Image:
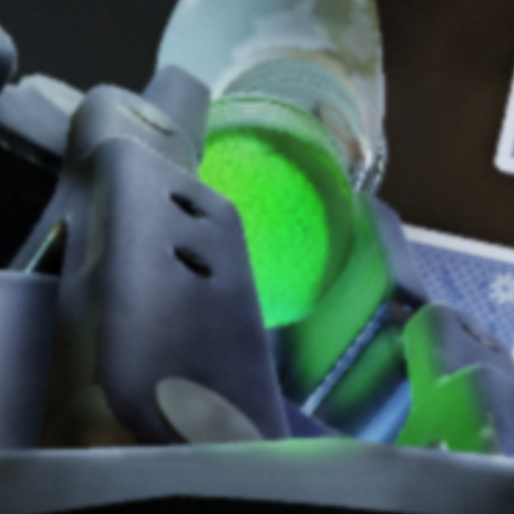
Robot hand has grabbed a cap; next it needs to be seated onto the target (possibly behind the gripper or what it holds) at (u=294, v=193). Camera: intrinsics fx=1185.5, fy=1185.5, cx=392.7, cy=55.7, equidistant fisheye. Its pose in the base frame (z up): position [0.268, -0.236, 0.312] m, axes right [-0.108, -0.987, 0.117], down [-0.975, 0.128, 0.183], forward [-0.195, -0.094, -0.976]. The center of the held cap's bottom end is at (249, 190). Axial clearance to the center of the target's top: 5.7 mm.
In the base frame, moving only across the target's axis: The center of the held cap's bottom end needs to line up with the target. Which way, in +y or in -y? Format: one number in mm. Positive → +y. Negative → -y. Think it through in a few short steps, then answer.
Move right ≈ 5.9 mm, along [-0.07, -1.00, 0.00]
Move away from the camera ≈ 2.6 mm, along [-1.00, 0.07, 0.00]
y: 5.9 × -1.0 + 2.6 × 0.07 = -5.7 mm
Final answer: -5.7

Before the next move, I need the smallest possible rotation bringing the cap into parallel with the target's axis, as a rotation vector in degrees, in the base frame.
[-1, 0, 0]

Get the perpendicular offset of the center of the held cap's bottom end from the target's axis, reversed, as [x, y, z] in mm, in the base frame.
[-3.0, -5.7, 0.0]

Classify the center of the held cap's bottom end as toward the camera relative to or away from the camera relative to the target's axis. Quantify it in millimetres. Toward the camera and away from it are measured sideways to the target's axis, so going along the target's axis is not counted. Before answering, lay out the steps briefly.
Leading end at (249, 190), target at (294, 193)
Gap along the axis ≈ 5.7 mm
Pushed straight on, it lands at (249, 177)
Its miss has a component of 18.4 px toward the camera
Scale that way ≈ 7.15 px/mm
Offset = 18.4 / 7.15 = 2.6 mm
Final answer: toward, 2.6 mm

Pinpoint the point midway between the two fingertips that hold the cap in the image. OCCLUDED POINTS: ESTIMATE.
(240, 200)

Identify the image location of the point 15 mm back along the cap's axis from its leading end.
(250, 226)

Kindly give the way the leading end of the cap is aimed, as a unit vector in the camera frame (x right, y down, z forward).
[-0.13, -0.17, 0.98]

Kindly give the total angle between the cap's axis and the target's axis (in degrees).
1 degree
